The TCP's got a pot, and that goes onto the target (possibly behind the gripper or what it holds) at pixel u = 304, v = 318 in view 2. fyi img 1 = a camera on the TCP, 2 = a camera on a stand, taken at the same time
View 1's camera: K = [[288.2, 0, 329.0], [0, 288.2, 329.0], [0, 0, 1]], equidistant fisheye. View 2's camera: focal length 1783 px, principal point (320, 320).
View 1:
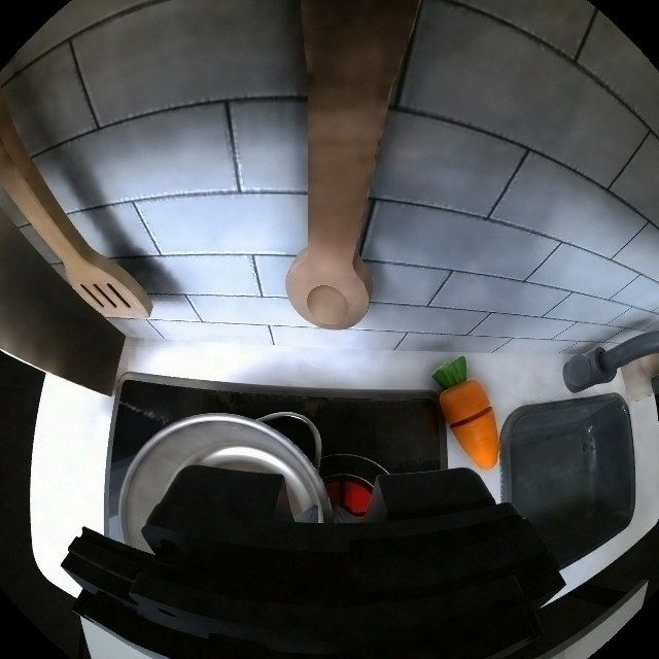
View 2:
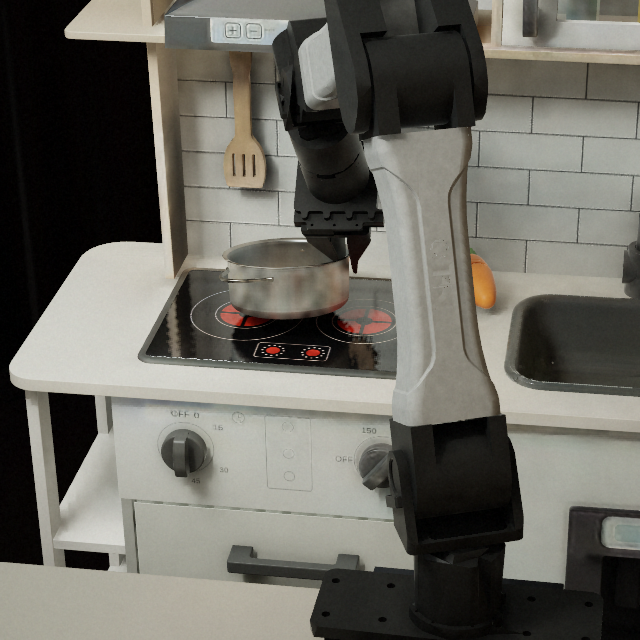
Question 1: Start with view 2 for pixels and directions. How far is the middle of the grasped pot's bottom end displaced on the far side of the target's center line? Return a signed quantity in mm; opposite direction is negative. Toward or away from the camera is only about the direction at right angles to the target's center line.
-0.6

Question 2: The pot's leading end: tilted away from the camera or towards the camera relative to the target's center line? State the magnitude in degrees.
towards, 12 deg

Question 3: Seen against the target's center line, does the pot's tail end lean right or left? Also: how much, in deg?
left, 1 deg

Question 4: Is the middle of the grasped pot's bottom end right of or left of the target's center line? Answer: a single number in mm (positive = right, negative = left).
-13.6

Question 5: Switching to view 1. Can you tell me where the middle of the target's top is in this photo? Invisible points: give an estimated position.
(262, 515)

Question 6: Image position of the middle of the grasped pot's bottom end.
(239, 520)

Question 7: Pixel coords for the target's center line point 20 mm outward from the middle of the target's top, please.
(257, 520)

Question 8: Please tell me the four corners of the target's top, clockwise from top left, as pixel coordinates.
(123, 378), (436, 397), (435, 609), (111, 577)

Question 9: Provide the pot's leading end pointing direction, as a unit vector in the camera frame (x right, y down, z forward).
[-0.02, 0.60, 0.80]

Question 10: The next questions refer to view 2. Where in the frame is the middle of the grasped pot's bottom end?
(289, 306)

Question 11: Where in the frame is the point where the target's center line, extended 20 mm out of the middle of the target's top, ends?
(304, 299)

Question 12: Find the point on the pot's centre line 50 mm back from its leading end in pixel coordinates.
(287, 254)

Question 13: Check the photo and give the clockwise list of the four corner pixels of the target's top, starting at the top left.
(189, 269), (454, 284), (433, 374), (143, 355)

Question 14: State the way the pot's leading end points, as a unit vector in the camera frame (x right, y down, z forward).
[0.03, 0.96, 0.27]

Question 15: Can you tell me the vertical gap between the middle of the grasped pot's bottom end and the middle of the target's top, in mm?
13.5 mm

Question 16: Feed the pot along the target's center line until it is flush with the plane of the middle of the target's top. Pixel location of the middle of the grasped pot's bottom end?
(290, 319)

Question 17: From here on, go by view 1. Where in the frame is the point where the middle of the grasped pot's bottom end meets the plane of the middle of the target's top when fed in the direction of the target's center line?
(243, 517)
